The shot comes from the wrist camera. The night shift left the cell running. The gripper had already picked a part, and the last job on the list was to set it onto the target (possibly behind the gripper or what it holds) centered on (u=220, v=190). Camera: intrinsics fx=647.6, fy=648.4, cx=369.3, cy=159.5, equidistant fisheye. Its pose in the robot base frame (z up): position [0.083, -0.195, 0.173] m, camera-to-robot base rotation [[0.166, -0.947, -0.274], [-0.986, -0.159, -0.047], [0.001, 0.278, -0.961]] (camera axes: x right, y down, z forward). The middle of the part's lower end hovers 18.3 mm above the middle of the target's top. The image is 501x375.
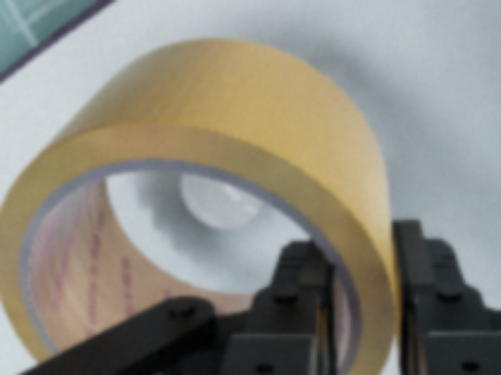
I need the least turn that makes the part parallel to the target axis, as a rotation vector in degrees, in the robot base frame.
[-2, 11, 0]

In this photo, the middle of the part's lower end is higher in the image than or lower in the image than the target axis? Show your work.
Leading end at [225, 193], target at [220, 190]
Gap along the axis ≈ 18.3 mm
Pushed straight on, it lands at [237, 175]
Its miss has a component of 15.6 px toward the top of the picture
Scale that way ≈ 2.96 px/mm
Offset = 15.6 / 2.96 = 5.3 mm
=> higher

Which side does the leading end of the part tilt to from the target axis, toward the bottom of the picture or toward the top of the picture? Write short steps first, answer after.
Leading end at [225, 193]
30 mm back along its center line: [205, 252]
If it were straight, that would be at [201, 232]
The difference has a component of 20.5 px toward the bottom of the picture
At about 3.65 px/mm, that's 20.5 / 3.65 = 5.6 mm
Its back end leans asin(5.6 / 30) = 11° that way, so its leading end points toward the top of the picture
=> up

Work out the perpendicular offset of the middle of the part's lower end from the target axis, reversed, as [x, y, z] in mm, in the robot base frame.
[-6.2, 5.0, 0.0]

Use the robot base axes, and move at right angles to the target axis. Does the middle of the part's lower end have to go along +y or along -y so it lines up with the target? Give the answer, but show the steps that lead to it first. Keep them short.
Move right ≈ -6.0 mm, along [0.17, -0.99, 0.00]
Move toward the bottom of the picture ≈ 5.3 mm, along [-0.99, -0.17, 0.00]
y: -6.0 × -0.99 + 5.3 × -0.17 = 5.0 mm
=> +y

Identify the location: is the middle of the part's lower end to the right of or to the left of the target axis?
right

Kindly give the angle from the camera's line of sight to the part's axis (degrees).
32 deg

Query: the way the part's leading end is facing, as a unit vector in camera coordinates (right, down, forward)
[-0.01, -0.45, 0.89]
